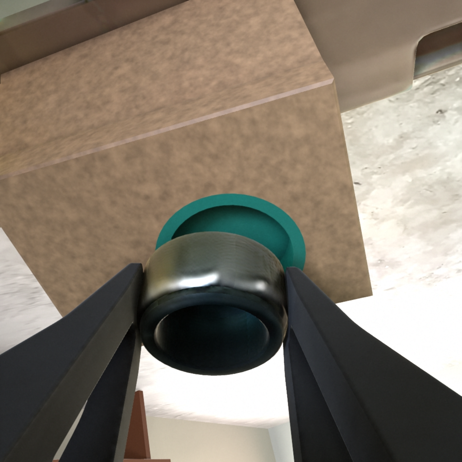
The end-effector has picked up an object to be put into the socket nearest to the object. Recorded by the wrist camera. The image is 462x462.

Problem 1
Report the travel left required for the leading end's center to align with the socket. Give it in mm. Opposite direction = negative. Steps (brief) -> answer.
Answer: Leading end at [214, 279], socket at [230, 258]
Gap along the axis ≈ 19.5 mm
Pushed straight in, it lands at [216, 235]
Its miss has a component of 14.8 px left
Scale that way ≈ 3.45 px/mm
Offset = 14.8 / 3.45 = 4.3 mm
Answer: -4.3
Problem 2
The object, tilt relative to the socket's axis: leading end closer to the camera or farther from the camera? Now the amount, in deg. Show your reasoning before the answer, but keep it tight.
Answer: If it were straight, the object would be seen about 40° from end-on
It's seen about 49° from end-on
Its tail end leans 49 - 40 = 9° farther from the camera, so its leading end points closer to the camera
Answer: Closer, 9°
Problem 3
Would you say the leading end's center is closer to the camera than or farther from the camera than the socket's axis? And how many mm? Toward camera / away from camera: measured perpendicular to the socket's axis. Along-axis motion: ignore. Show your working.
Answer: Leading end at [214, 279], socket at [230, 258]
Gap along the axis ≈ 19.5 mm
Pushed straight in, it lands at [216, 235]
Its miss has a component of 23.2 px closer to the camera
Scale that way ≈ 2.79 px/mm
Offset = 23.2 / 2.79 = 8.3 mm
Answer: Closer, 8.3 mm
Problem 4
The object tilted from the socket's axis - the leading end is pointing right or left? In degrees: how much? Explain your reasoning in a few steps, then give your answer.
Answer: Leading end at [214, 279]
10 mm back along its center line: [213, 311]
If it were straight, that would be at [213, 306]
The difference has a component of 0.4 px left
At about 4.25 px/mm, that's 0.4 / 4.25 = 0.1 mm
Its tail end leans asin(0.1 / 10) = 1° that way, so its leading end points right
Answer: Right, 1°
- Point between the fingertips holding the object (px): [214, 284]
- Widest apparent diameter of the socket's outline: 126 px
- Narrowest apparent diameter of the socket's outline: 100 px
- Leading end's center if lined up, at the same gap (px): [230, 304]
